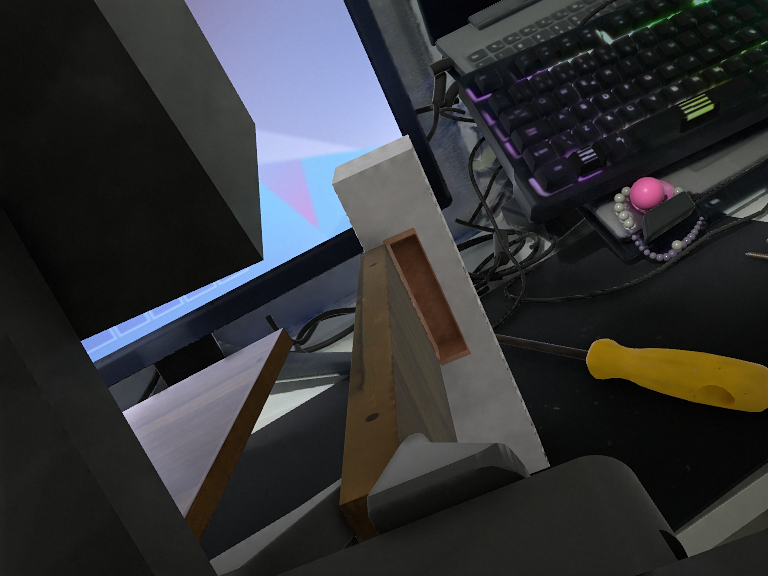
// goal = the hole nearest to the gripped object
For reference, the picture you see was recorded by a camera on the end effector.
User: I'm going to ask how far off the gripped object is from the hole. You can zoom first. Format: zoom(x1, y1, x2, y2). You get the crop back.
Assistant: zoom(200, 210, 560, 570)
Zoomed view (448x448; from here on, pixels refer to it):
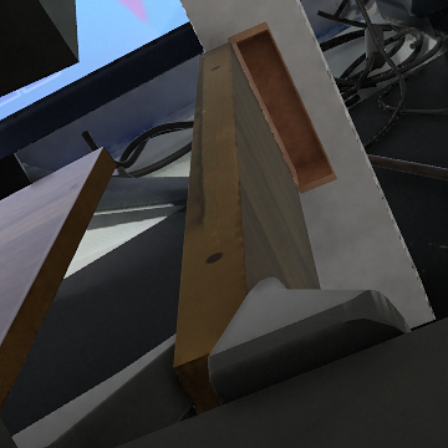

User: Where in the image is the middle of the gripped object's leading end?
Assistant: [249, 123]

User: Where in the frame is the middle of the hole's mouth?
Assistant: [283, 111]

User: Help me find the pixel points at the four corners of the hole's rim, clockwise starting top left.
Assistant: [231, 44], [267, 29], [333, 173], [298, 187]

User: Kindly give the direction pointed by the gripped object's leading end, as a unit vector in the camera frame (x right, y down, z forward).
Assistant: [-0.01, -0.28, 0.96]

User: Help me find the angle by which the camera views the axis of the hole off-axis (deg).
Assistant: 23°

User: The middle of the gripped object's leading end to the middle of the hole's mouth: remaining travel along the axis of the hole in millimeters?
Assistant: 9.8 mm

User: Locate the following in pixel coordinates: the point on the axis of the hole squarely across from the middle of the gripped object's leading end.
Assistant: [285, 120]

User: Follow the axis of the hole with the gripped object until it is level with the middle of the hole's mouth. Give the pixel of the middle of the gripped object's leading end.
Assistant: [248, 114]

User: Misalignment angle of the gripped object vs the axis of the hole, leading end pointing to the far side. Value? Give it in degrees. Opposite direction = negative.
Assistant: 6

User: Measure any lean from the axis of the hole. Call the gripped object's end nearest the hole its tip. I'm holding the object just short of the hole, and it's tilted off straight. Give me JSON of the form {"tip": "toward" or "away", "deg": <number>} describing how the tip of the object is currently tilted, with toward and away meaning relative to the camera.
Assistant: {"tip": "away", "deg": 6}

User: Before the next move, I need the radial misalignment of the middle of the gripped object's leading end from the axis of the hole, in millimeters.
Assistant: 14.0 mm

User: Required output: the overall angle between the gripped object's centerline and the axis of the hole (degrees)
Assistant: 6°
